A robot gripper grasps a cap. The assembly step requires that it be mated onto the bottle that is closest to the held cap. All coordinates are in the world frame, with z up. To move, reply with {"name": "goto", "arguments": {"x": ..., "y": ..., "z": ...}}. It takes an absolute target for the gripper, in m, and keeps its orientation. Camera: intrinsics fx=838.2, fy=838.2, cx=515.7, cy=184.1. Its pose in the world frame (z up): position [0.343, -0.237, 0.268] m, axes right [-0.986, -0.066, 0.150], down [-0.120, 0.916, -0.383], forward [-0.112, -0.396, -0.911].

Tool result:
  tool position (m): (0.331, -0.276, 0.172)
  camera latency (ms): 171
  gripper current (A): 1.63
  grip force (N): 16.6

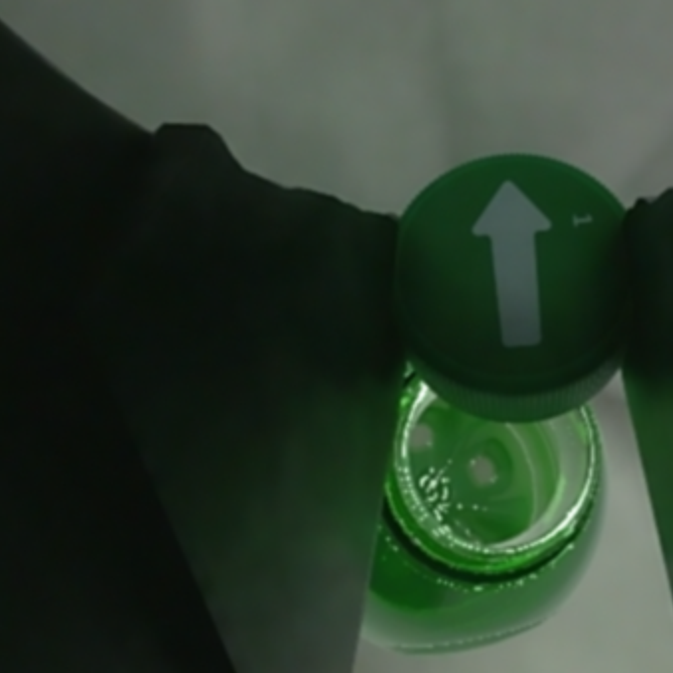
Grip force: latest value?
16.6 N
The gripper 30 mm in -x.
{"name": "goto", "arguments": {"x": 0.301, "y": -0.276, "z": 0.172}}
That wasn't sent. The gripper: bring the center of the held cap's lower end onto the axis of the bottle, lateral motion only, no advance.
{"name": "goto", "arguments": {"x": 0.331, "y": -0.259, "z": 0.172}}
